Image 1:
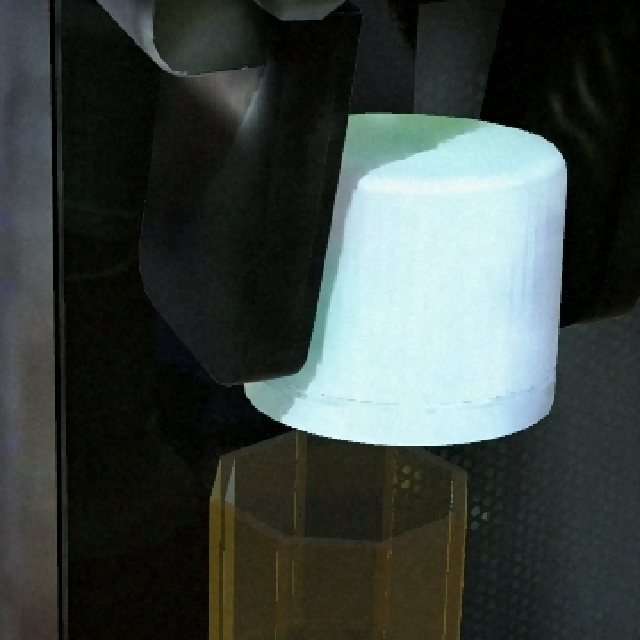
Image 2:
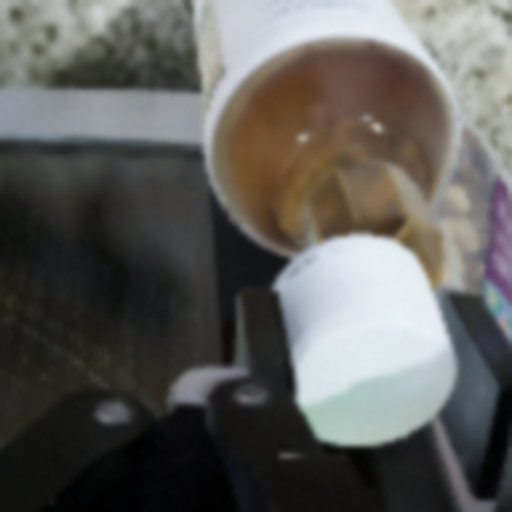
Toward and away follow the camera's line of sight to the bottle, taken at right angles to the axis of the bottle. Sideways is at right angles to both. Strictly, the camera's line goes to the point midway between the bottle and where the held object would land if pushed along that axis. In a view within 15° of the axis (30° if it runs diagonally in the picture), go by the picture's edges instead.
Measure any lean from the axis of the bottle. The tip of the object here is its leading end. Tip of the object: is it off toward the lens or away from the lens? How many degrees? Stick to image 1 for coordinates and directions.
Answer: Toward the lens, 5.3°
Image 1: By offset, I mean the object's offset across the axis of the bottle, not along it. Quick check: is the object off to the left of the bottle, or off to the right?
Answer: It's off to the right.
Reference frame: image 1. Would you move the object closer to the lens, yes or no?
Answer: Yes
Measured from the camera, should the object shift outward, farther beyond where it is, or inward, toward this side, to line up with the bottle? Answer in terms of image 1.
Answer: Inward
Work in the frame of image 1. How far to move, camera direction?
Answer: 6.7 mm toward the camera.
